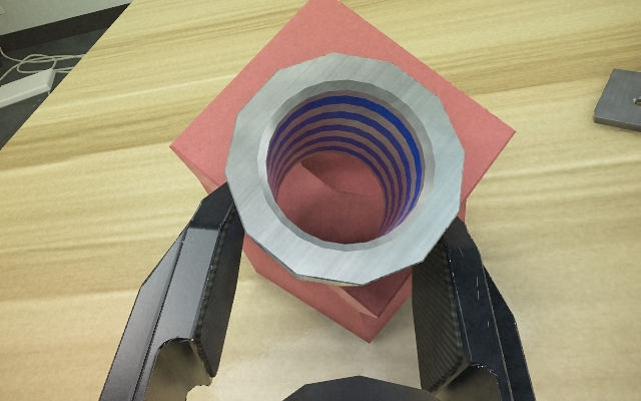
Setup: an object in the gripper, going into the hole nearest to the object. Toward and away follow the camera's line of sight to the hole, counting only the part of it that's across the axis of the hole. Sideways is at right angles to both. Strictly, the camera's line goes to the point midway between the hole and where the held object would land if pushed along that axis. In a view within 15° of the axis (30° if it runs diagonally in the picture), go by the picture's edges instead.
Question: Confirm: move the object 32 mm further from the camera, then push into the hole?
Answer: Yes. It's already straight, so go ahead.
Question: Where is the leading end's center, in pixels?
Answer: [330, 205]
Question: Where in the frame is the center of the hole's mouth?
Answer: [360, 125]
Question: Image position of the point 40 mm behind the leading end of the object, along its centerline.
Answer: [344, 167]
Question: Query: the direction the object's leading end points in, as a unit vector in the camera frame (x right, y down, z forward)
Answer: [-0.05, 0.20, 0.98]
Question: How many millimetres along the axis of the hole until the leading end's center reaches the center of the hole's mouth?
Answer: 11 mm
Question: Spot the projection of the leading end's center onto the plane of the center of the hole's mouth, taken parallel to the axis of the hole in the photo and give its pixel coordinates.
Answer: [328, 212]
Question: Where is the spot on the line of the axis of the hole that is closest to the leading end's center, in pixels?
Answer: [366, 111]
